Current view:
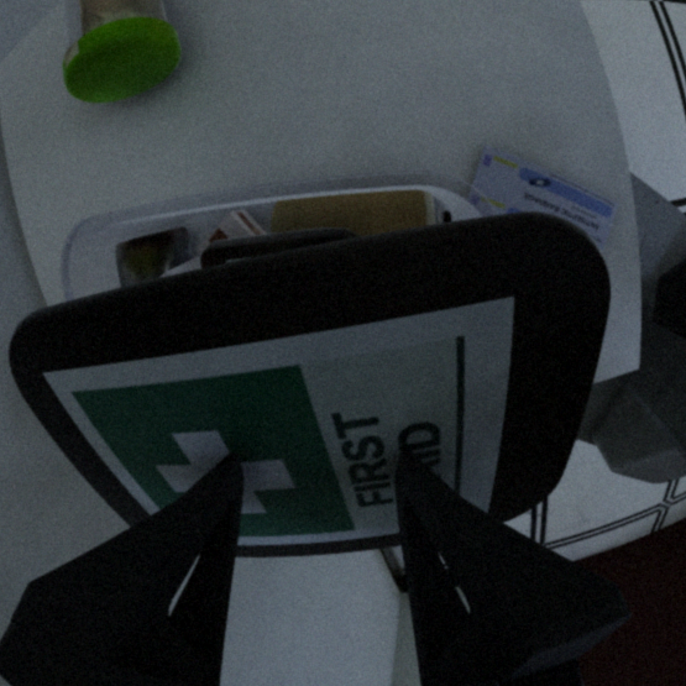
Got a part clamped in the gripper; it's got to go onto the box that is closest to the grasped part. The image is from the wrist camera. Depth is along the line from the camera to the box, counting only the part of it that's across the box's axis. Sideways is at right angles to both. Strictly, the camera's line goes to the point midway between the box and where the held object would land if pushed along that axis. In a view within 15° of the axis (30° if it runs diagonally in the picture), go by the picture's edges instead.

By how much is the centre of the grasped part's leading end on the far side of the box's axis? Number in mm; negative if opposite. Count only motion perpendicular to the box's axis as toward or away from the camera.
1
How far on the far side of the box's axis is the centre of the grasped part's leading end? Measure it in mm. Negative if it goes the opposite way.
1
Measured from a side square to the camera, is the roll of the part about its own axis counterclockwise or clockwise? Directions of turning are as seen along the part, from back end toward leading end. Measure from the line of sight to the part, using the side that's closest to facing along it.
counterclockwise
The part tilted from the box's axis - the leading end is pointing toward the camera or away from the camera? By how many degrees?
3° toward
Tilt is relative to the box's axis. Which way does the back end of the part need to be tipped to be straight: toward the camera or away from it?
The back end needs to be tipped toward the camera.
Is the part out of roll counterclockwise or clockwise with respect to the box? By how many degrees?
5° counterclockwise
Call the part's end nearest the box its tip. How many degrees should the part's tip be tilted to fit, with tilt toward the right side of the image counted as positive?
13°
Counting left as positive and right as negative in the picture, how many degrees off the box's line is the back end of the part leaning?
-13°
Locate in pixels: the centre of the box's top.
(247, 369)
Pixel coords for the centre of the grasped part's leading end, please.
(303, 454)
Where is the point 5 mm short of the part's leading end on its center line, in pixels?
(303, 467)
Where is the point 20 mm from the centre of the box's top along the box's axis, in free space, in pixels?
(224, 398)
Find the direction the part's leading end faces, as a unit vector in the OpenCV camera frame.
[-0.04, -0.45, 0.89]
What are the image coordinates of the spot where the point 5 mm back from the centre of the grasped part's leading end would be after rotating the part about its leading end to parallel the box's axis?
(300, 465)
